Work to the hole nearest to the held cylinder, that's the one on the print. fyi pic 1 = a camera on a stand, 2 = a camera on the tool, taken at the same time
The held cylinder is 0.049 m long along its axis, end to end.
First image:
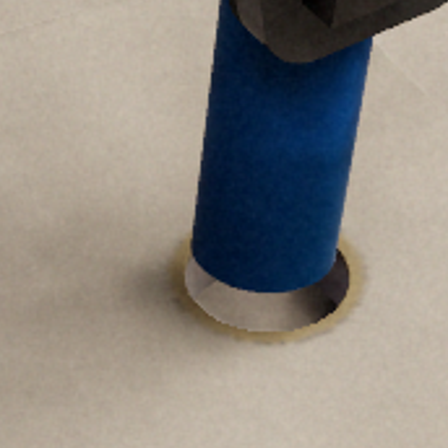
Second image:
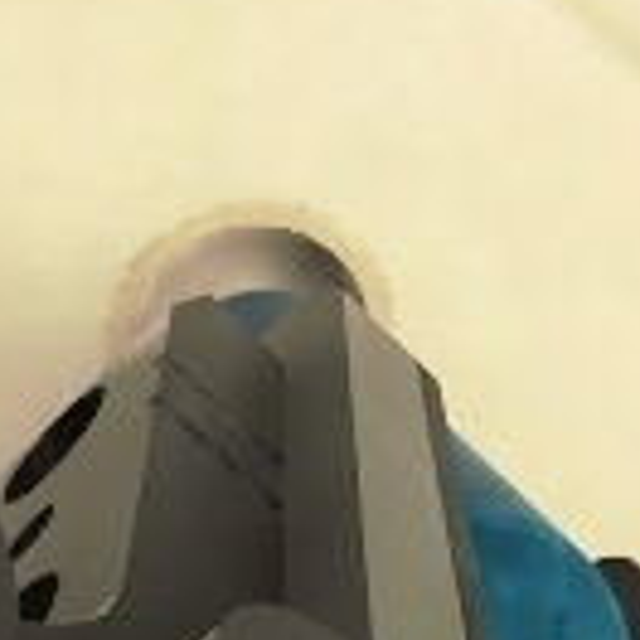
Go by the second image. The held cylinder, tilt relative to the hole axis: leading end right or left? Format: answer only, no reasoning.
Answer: Left
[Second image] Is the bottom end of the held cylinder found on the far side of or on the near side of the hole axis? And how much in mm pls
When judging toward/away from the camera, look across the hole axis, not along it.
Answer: Far side, 2.3 mm
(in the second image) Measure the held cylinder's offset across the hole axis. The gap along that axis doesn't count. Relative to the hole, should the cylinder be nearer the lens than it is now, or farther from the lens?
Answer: Nearer
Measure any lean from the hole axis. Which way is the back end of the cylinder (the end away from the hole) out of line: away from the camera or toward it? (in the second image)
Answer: Toward it
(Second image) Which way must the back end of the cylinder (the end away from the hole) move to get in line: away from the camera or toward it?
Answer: Away from the camera
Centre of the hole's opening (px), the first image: (266, 272)
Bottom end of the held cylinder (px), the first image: (262, 254)
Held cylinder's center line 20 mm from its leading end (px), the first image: (285, 93)
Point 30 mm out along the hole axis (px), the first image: (273, 53)
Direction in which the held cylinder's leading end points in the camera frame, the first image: [-0.08, 0.85, 0.53]
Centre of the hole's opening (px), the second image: (250, 341)
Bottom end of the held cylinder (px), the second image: (261, 397)
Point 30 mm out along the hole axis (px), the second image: (322, 542)
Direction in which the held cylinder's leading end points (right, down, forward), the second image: [-0.19, -0.07, 0.98]
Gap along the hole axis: 4.9 mm
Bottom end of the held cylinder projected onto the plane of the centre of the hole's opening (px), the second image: (252, 370)
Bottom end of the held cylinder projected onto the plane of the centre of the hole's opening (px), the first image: (261, 287)
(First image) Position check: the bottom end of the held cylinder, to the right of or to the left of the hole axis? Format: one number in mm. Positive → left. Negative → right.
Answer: 0.5
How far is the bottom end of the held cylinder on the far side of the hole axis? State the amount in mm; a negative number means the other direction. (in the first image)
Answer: -2.3
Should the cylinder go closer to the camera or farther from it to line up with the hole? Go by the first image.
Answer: Farther
